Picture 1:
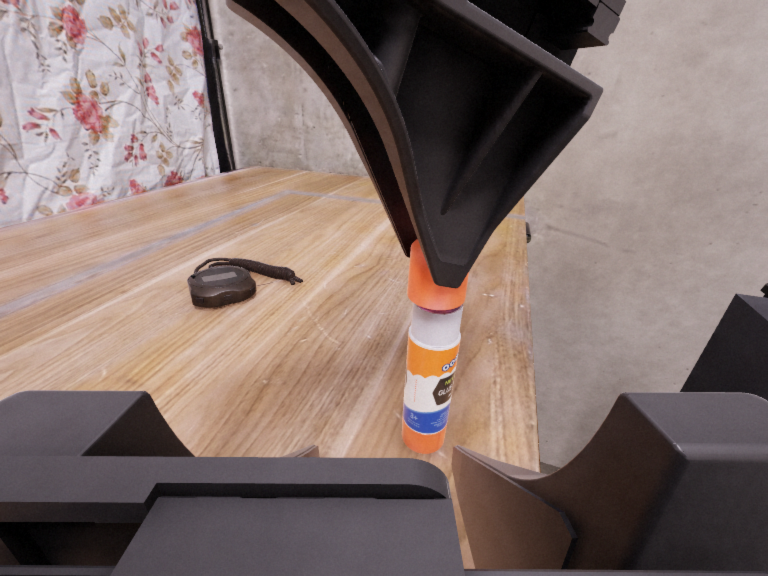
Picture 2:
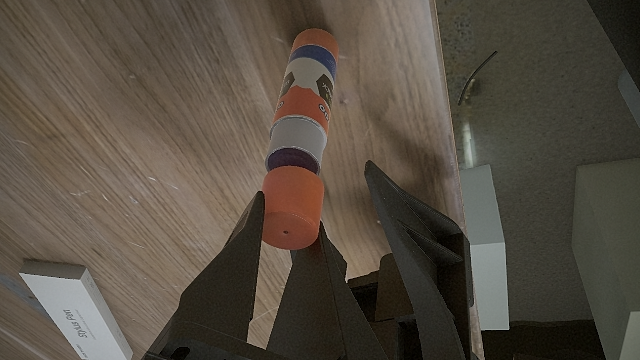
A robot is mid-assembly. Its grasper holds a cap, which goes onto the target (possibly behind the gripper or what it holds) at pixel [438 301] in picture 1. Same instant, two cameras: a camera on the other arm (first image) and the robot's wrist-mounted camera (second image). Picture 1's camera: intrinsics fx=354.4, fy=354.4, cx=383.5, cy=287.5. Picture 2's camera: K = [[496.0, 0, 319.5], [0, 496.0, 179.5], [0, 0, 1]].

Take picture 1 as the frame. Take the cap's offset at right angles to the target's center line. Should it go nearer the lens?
No
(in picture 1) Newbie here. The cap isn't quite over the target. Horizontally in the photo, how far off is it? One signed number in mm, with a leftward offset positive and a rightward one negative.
+1 mm
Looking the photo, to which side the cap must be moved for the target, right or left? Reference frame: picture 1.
Right
